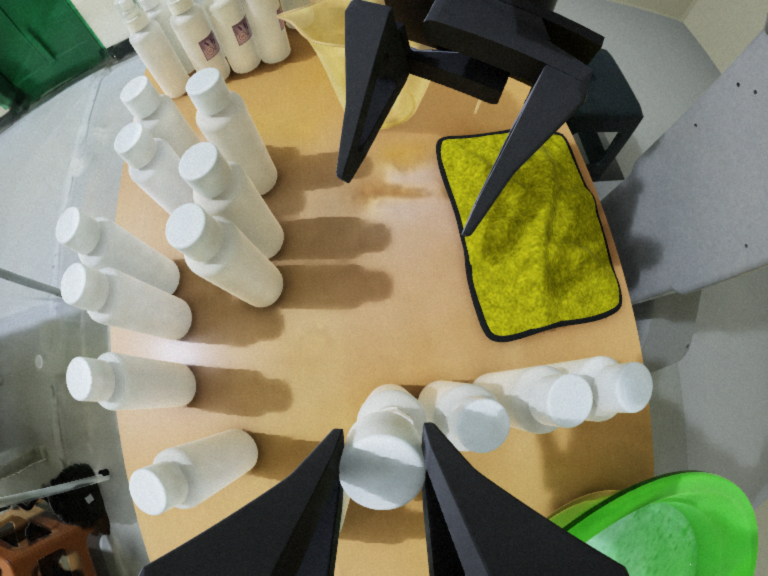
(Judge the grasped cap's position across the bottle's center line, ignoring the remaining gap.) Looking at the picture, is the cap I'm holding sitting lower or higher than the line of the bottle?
higher

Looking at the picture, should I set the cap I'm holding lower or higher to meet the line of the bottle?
lower

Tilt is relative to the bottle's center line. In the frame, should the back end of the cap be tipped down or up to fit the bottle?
up

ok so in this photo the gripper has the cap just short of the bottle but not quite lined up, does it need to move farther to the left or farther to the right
farther to the right
